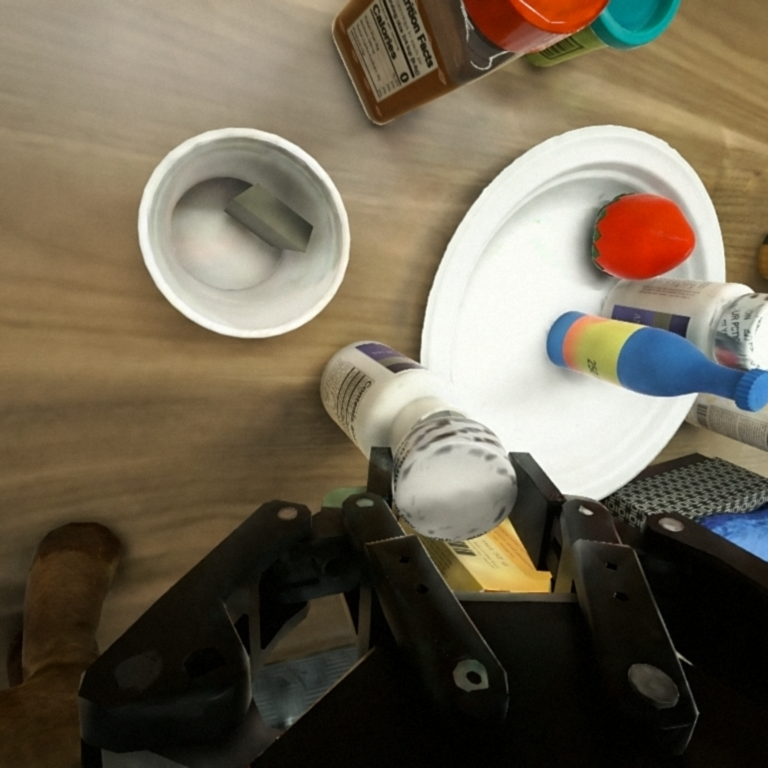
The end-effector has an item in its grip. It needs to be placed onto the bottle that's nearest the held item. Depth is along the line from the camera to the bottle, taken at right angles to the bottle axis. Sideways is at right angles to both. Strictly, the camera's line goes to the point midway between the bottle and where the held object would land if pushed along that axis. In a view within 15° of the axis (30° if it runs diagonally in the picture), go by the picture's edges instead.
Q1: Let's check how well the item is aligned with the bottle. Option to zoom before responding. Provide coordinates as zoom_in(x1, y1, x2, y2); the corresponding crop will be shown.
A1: zoom_in(370, 340, 560, 530)
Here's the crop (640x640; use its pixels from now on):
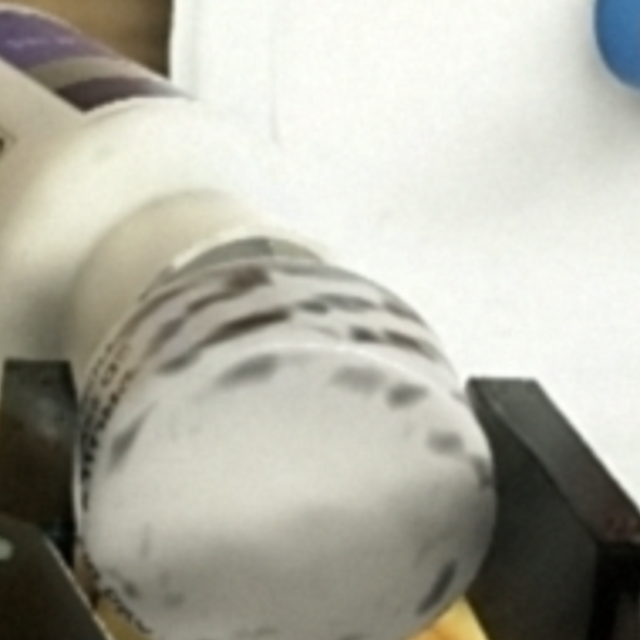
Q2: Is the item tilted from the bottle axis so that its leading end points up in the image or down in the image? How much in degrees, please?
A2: up, 20.0°
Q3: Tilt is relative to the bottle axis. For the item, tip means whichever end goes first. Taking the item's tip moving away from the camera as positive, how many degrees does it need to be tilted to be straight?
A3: -12.9°
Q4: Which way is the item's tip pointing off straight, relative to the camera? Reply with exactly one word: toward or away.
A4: away
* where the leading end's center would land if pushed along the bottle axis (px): (211, 372)
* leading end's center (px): (265, 417)
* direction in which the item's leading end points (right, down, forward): [0.00, -0.40, 0.92]
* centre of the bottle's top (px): (240, 361)
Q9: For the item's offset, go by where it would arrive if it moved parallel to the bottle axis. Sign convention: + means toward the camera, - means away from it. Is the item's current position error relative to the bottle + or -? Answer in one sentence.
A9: The error is +.
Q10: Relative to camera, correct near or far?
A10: Far
